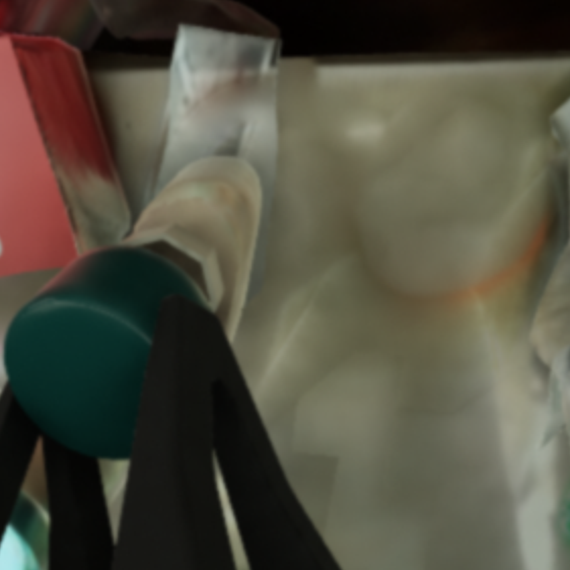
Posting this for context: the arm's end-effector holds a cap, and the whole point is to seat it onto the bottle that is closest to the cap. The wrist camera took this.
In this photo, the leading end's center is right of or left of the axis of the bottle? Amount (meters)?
0.000 m
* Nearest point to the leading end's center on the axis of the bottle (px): (131, 325)
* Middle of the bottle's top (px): (154, 295)
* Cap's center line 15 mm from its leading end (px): (101, 365)
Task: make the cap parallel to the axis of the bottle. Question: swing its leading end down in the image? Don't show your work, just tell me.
Yes
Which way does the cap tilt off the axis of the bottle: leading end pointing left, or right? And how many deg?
10 degrees right
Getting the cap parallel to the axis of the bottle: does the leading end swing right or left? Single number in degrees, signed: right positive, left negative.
-10
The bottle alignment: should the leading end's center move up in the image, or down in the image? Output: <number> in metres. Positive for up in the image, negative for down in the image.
0.000
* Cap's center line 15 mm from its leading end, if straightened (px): (114, 348)
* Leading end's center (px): (131, 326)
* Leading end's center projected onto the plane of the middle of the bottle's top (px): (155, 297)
